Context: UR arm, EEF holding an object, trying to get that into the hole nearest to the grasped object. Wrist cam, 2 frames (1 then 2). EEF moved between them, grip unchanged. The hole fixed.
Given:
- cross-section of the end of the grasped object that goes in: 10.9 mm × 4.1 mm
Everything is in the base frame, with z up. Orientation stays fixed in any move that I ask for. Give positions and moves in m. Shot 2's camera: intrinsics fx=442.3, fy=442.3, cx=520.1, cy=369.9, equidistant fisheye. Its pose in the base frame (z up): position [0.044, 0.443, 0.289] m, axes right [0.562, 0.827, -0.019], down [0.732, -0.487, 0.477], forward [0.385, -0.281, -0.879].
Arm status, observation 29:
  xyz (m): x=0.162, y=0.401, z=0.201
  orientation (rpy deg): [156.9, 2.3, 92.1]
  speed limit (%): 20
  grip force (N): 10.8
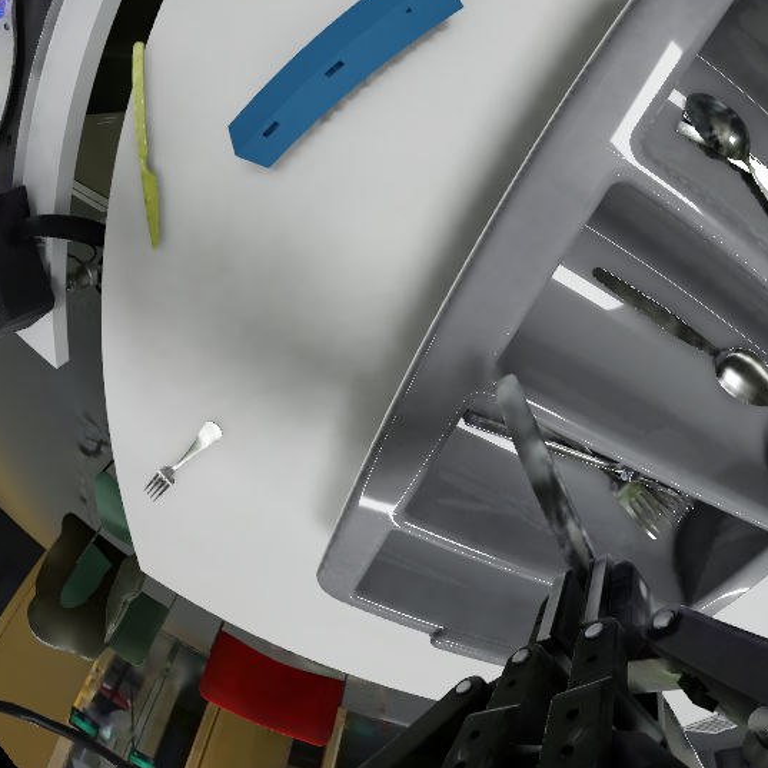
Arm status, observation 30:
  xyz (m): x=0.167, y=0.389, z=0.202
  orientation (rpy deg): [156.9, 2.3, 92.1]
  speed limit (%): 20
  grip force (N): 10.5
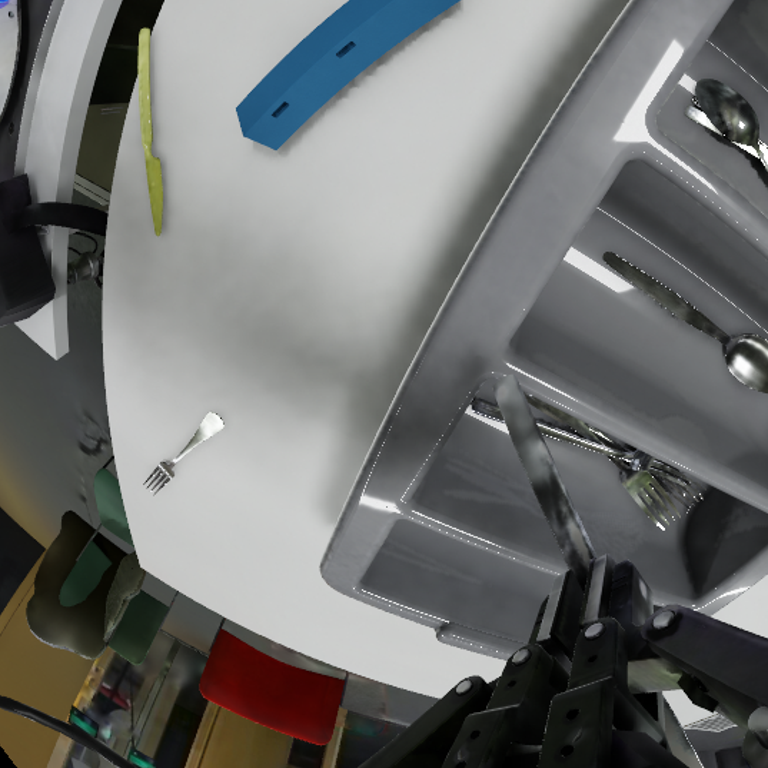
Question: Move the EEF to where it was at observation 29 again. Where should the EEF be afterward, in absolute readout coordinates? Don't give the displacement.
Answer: x=0.162, y=0.401, z=0.201
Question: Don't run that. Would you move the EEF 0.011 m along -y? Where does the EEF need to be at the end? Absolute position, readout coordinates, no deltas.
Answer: x=0.167, y=0.378, z=0.202
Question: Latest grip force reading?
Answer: 10.5 N
